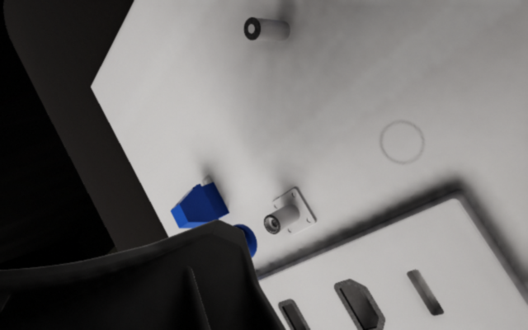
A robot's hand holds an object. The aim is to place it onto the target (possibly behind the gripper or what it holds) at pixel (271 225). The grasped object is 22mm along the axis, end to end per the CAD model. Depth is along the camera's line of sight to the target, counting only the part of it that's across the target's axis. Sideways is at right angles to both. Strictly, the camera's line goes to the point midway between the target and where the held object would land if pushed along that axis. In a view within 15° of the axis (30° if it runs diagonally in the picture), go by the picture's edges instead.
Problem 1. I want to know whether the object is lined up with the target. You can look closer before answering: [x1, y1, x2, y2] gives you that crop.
[190, 200, 290, 300]
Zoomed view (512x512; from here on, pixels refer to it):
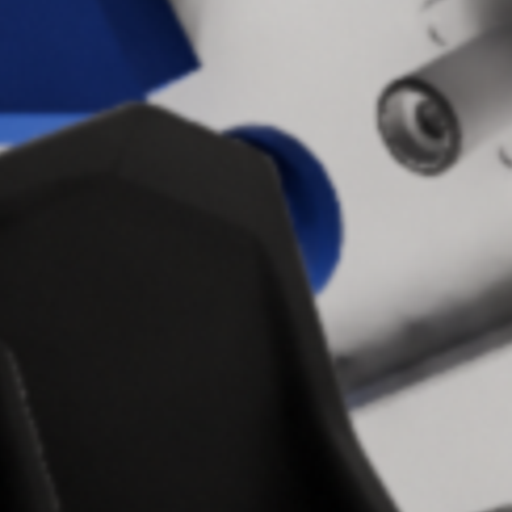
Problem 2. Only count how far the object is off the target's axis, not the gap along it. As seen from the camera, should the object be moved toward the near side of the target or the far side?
near
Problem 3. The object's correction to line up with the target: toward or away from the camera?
Toward
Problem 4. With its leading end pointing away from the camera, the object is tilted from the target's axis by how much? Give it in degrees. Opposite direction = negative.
13
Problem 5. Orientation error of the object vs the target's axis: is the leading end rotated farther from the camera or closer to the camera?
farther
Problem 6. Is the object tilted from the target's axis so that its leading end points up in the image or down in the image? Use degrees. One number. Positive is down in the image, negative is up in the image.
4
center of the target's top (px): (415, 129)
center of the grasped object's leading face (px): (265, 216)
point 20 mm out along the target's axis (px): (248, 228)
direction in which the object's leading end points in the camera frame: [0.50, -0.06, 0.86]
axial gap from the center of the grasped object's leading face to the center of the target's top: 13.5 mm
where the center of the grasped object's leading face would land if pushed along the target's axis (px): (374, 151)
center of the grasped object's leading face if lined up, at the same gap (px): (306, 193)
